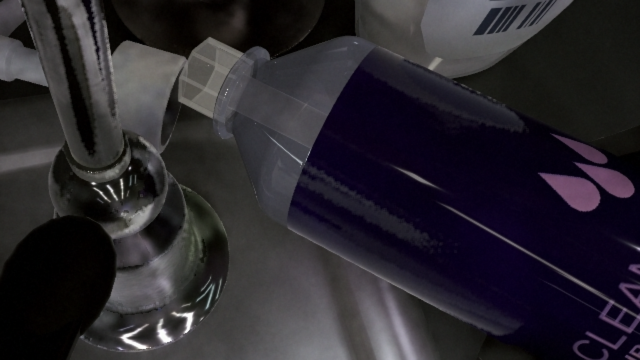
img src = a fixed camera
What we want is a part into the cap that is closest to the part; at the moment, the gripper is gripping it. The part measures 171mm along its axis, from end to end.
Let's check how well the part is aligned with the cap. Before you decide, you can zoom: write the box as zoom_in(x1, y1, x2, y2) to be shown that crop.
zoom_in(100, 0, 440, 340)
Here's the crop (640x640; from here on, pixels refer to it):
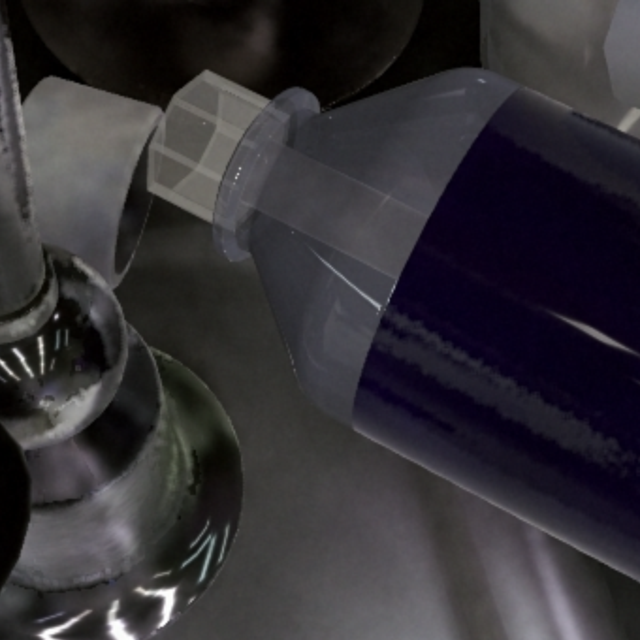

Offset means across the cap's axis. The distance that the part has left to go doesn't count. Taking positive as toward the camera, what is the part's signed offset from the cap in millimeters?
-3.8 mm

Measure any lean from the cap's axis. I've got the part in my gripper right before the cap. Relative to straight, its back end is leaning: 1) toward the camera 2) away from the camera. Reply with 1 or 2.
1

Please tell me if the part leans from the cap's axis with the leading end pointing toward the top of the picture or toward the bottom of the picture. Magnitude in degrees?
10 degrees up

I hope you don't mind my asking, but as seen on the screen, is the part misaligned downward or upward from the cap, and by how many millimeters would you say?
Upward, 9.8 mm
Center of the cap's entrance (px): (138, 200)
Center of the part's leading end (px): (187, 135)
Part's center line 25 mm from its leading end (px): (352, 218)
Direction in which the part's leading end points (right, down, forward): [-0.88, -0.45, 0.15]
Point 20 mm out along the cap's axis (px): (289, 245)
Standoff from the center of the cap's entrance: 3.2 mm
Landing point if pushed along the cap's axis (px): (163, 128)
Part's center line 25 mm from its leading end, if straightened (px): (369, 191)
